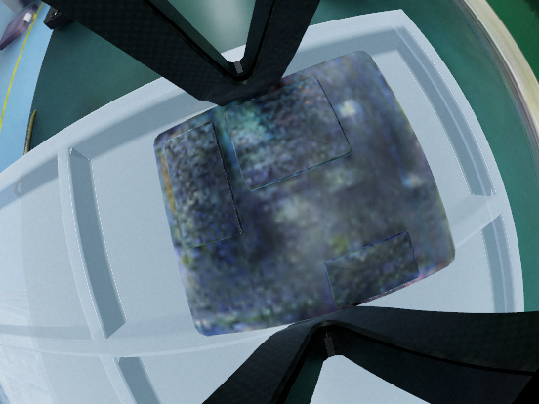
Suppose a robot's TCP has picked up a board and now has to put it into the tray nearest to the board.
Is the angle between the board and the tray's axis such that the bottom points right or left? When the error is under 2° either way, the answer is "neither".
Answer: right
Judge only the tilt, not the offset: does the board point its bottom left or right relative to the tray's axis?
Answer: right
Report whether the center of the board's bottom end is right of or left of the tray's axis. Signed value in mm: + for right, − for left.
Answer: 1.7
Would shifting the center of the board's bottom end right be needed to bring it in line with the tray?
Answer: no
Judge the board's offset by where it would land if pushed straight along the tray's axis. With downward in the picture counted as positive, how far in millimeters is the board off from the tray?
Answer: +11.6 mm
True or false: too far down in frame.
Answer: True
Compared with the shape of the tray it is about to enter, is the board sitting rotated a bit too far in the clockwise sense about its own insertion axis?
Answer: Yes
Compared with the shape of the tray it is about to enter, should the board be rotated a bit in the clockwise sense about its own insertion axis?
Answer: No
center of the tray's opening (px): (280, 169)
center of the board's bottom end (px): (292, 194)
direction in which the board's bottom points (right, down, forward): [0.35, 0.21, 0.91]
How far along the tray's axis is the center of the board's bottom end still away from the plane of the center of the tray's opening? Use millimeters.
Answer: Can't tell exactly when looking along the axis: probably 16 to 27 mm. A look from the side would settle it.
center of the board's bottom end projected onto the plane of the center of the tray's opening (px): (287, 204)
